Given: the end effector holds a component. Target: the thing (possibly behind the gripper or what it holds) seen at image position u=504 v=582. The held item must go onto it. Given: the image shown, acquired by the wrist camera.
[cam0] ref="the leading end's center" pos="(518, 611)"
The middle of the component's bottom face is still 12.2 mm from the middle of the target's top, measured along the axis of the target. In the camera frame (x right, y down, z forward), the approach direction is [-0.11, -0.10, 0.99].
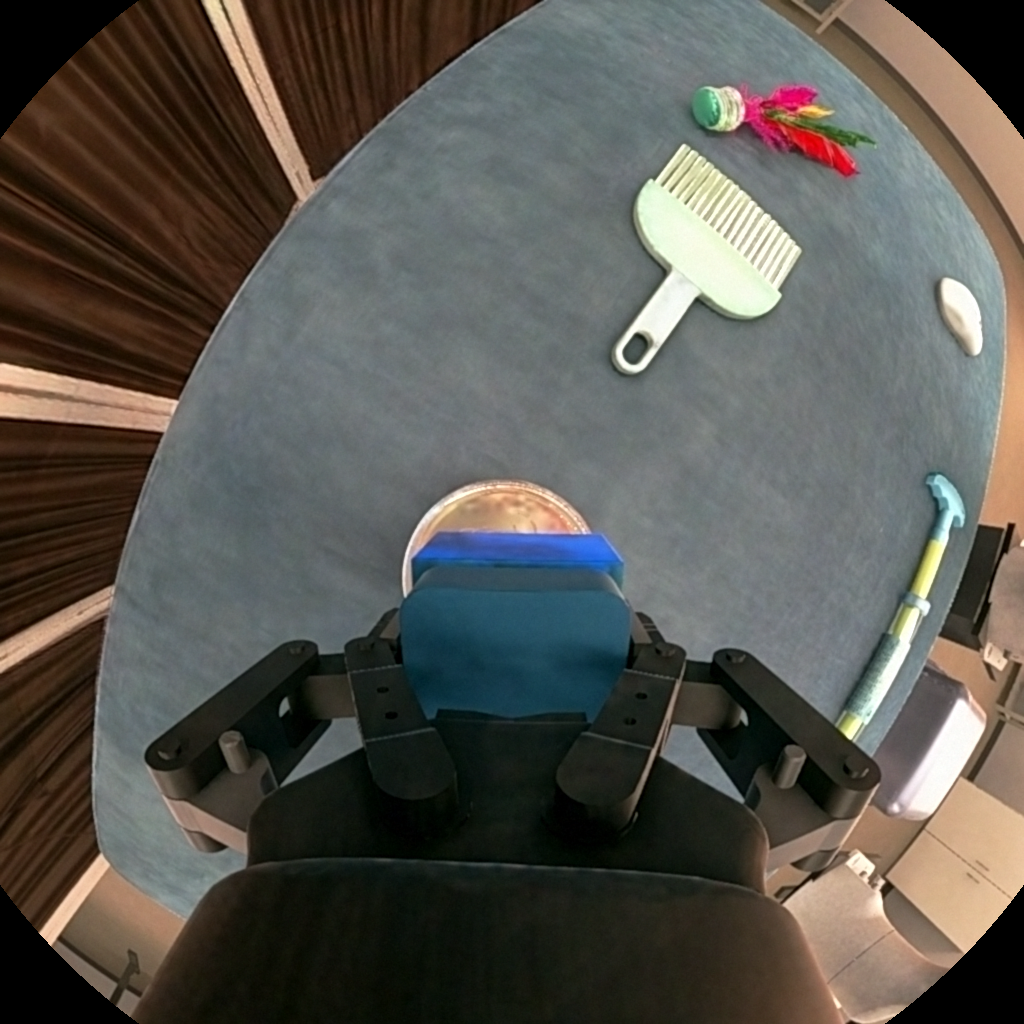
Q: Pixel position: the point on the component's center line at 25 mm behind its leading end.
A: (516, 640)

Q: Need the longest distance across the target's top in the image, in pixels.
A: 200

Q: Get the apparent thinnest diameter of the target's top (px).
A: 191

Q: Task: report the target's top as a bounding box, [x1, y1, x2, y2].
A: [402, 479, 601, 673]

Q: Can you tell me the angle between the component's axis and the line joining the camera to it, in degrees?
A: 23

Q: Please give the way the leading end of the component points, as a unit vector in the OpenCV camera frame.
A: [0.04, -0.16, 0.99]

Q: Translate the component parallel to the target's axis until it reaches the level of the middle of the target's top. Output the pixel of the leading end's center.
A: (514, 602)

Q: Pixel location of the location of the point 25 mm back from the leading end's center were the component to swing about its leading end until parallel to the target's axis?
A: (527, 635)

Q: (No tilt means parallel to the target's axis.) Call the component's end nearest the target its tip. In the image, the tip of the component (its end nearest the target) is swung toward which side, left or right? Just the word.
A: right

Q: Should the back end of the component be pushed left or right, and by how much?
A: Right, 9°

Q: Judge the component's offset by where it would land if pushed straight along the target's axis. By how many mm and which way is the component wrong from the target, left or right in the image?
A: 1.3 mm right

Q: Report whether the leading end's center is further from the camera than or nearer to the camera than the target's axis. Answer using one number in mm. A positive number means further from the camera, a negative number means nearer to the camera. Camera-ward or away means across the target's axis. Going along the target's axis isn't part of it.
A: 9.7

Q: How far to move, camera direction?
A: 9.7 mm toward the camera.

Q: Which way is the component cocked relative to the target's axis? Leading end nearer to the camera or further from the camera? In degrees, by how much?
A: 1° nearer

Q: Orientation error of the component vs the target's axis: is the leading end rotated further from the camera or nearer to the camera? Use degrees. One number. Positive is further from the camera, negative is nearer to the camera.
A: -1
